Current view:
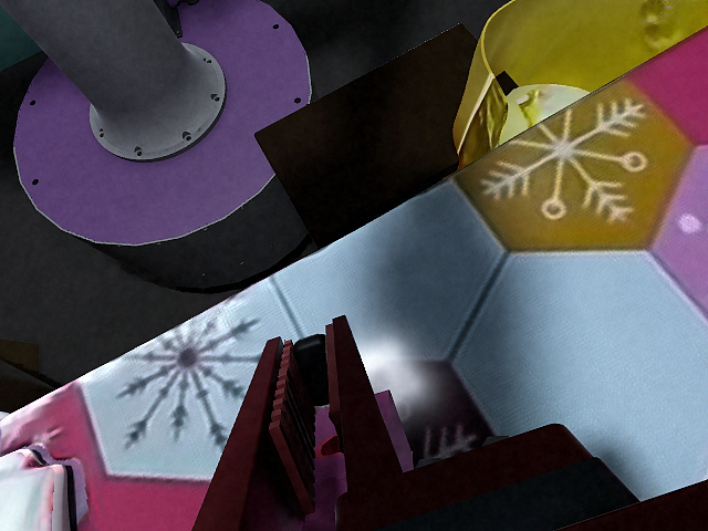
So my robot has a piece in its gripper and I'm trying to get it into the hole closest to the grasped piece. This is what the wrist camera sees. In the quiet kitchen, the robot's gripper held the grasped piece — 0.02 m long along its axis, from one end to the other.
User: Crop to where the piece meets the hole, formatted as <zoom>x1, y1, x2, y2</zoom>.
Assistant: <zoom>250, 280, 440, 470</zoom>
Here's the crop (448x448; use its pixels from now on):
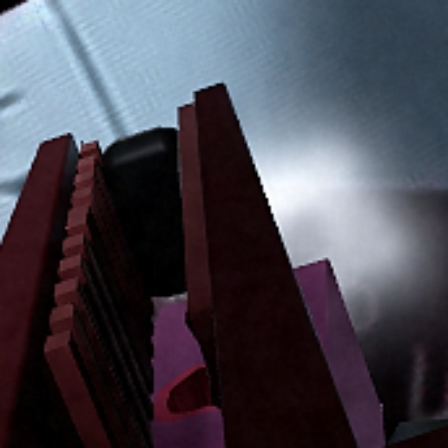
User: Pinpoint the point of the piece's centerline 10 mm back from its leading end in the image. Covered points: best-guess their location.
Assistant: (164, 211)
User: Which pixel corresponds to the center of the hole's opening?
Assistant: (223, 380)
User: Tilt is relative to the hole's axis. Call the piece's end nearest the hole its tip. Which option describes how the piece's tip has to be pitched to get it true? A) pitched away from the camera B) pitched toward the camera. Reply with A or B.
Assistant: B
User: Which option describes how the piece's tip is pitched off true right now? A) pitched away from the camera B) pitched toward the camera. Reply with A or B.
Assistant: A
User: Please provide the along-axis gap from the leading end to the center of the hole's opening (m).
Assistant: 0.014
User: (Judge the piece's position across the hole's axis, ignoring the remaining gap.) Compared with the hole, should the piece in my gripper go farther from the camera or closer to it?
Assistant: It should go farther from the camera.
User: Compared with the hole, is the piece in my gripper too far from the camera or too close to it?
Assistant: It's too close to the camera.
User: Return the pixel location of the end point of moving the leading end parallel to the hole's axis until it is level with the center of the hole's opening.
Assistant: (230, 394)
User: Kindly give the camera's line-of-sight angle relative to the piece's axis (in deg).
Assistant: 64
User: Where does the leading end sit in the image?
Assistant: (191, 286)
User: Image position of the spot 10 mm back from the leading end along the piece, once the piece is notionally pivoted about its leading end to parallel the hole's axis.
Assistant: (163, 208)
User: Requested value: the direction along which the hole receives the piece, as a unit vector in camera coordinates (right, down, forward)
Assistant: [0.33, 0.94, 0.08]
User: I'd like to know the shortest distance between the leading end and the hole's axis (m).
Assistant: 0.004
